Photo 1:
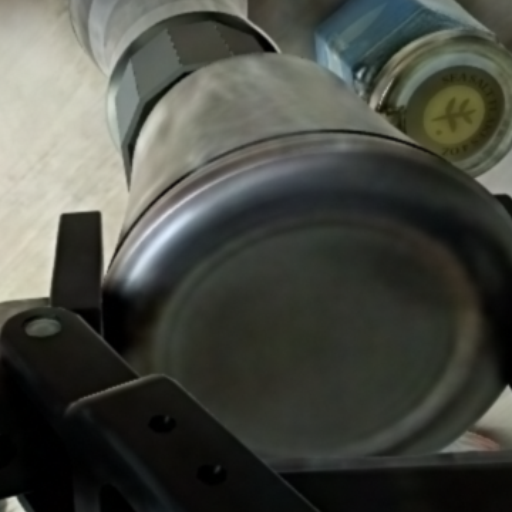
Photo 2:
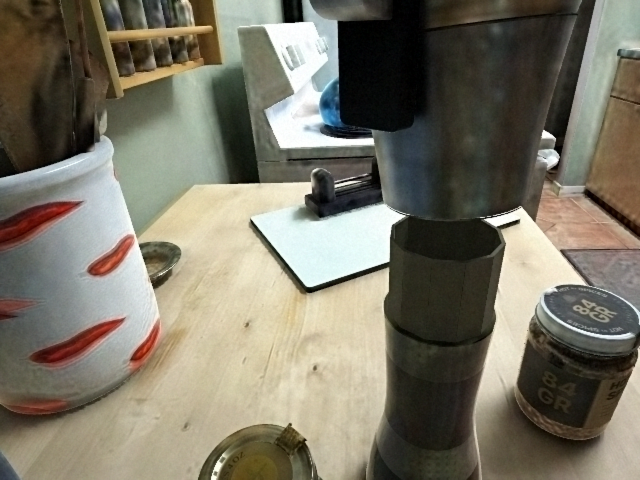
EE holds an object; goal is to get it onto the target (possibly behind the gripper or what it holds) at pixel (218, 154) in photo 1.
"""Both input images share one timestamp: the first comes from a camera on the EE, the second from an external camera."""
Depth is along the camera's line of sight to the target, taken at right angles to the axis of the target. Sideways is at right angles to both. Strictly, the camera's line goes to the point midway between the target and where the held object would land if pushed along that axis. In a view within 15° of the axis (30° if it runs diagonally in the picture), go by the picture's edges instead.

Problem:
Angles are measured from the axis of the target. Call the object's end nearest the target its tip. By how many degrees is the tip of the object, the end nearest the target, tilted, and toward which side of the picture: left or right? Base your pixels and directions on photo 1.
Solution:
3° to the right
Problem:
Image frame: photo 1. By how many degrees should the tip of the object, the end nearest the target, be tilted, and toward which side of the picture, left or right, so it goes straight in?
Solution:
3° to the left
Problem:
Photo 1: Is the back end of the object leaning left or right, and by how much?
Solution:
Left, 3°
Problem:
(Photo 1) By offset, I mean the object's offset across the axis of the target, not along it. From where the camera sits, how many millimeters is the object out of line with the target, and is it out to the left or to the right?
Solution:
5 mm, to the right
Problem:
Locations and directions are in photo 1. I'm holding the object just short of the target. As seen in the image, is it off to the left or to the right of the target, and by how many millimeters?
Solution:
To the right, 5 mm
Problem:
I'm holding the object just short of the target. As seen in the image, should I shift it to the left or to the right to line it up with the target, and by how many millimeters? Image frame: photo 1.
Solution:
To the left, 5 mm
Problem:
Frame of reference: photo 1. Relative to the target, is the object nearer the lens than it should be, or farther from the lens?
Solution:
Nearer
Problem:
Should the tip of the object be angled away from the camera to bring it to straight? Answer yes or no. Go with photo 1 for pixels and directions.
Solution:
yes
